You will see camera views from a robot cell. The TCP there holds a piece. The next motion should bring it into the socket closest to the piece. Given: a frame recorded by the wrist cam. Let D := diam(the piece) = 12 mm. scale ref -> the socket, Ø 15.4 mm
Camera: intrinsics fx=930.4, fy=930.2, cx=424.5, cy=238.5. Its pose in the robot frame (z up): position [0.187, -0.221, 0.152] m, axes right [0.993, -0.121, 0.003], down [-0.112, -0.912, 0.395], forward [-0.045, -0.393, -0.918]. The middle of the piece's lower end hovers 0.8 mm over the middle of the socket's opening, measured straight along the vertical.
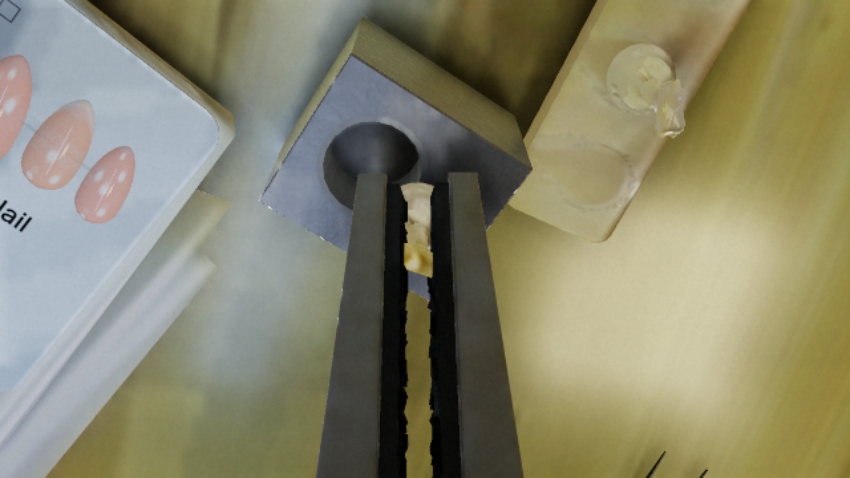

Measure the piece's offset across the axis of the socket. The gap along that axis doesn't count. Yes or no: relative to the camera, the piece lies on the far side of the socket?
Yes
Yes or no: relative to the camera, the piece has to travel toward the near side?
Yes
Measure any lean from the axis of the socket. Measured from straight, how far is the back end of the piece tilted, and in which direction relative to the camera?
6°, toward the camera
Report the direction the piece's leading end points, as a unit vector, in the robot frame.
[-0.02, -0.10, -1.00]
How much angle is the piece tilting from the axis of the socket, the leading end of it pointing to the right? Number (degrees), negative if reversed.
0
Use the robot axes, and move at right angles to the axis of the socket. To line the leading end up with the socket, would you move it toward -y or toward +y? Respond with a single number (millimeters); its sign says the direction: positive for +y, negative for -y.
9
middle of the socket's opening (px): (372,169)
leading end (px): (417,218)
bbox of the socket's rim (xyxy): [323, 121, 421, 214]
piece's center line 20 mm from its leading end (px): (417,258)
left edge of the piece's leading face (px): (379,215)
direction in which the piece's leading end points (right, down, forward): [-0.01, -0.30, 0.95]
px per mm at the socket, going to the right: 6.3
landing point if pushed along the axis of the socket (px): (417,216)
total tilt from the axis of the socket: 6°
